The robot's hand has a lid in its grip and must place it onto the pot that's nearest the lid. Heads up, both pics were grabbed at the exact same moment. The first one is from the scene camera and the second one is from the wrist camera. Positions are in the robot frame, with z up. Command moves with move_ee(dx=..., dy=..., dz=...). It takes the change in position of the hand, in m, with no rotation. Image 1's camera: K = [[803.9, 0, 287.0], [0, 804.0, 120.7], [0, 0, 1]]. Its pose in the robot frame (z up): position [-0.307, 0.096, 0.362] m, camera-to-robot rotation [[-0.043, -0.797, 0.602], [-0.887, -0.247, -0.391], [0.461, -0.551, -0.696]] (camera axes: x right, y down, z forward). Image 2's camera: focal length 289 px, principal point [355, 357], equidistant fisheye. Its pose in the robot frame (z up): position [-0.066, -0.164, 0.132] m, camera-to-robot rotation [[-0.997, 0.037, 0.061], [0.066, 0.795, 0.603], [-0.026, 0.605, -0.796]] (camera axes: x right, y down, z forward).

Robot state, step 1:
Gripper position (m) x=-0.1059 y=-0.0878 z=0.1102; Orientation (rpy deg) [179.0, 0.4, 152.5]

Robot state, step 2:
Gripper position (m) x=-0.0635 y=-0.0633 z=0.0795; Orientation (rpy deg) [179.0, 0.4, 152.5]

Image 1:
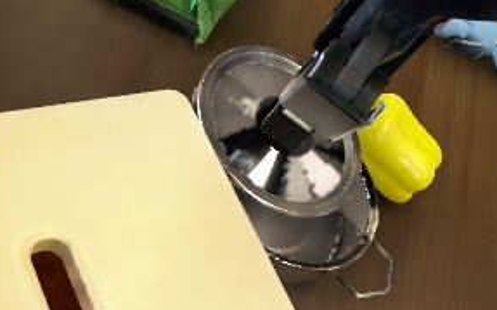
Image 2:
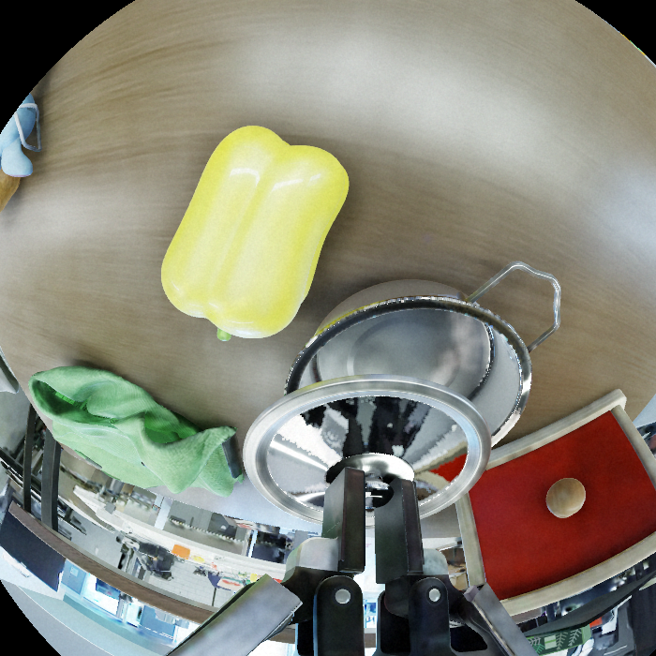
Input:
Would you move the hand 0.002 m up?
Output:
move_ee(dx=0.0000, dy=0.0000, dz=0.0020)
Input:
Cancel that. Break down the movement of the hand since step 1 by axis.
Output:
x=0.0424 y=0.0245 z=-0.0307
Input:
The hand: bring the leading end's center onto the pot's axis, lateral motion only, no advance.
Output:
move_ee(dx=-0.0178, dy=-0.0165, dz=0.0000)
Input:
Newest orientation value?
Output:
[179.0, 0.4, 152.5]
